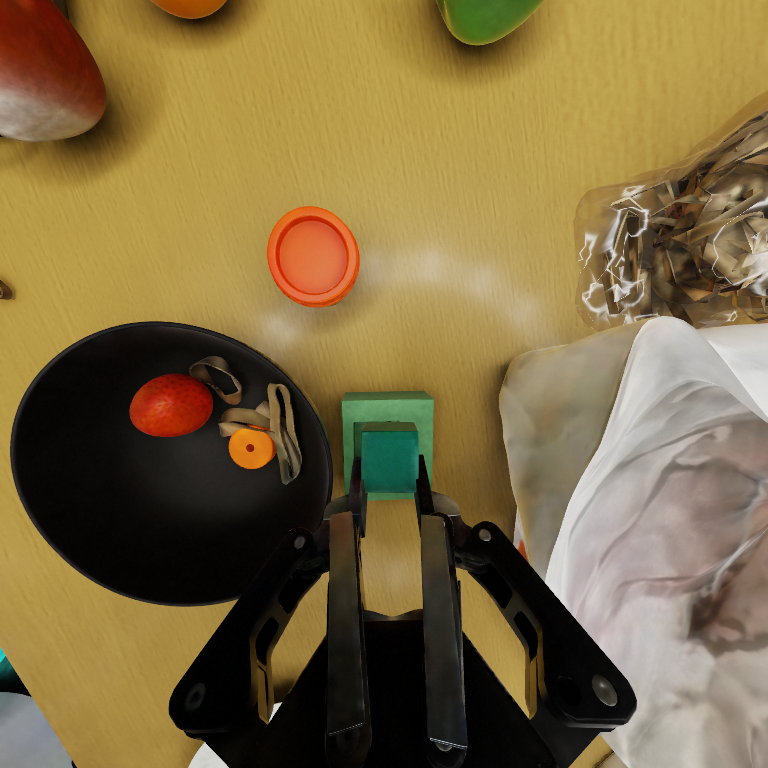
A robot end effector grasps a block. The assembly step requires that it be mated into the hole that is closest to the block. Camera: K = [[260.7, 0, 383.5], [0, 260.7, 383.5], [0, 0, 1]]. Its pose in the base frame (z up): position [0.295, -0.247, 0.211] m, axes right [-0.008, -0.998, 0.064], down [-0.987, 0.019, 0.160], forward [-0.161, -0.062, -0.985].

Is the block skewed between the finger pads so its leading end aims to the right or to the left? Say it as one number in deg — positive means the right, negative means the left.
2

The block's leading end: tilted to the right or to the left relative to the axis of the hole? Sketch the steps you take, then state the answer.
Leading end at [390, 448]
20 mm back along its center line: [389, 459]
If it were straight, that would be at [393, 463]
The difference has a component of 3.6 px to the left
At about 1.81 px/mm, that's 3.6 / 1.81 = 2.0 mm
Its rear end leans asin(2.0 / 20) = 6° that way, so its leading end points to the right
Answer: Right

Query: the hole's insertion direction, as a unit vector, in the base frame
[0.00, 0.00, -1.00]

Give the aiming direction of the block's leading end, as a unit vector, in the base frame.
[-0.10, -0.11, -0.99]

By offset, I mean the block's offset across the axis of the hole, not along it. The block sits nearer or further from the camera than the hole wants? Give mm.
Nearer, 6.7 mm.

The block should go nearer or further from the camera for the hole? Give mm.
Further, 6.7 mm.

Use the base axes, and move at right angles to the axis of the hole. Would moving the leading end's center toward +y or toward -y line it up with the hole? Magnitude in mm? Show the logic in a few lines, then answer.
Move to the right ≈ -8.6 mm, along [0.13, -0.99, 0.00]
Move further from the camera ≈ 6.7 mm, along [-0.99, -0.13, 0.00]
y: -8.6 × -0.99 + 6.7 × -0.13 = 7.6 mm
Answer: +y, 7.6 mm

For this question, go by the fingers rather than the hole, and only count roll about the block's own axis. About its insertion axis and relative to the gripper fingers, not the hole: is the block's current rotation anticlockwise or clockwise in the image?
clockwise

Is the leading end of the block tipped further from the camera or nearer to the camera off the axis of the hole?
Further
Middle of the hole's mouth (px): [376, 445]
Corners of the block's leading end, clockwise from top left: [365, 421], [414, 421], [414, 475], [366, 474]
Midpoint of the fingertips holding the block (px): [389, 465]
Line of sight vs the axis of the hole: 23°
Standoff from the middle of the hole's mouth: 24.1 mm
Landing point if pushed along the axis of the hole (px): [387, 435]
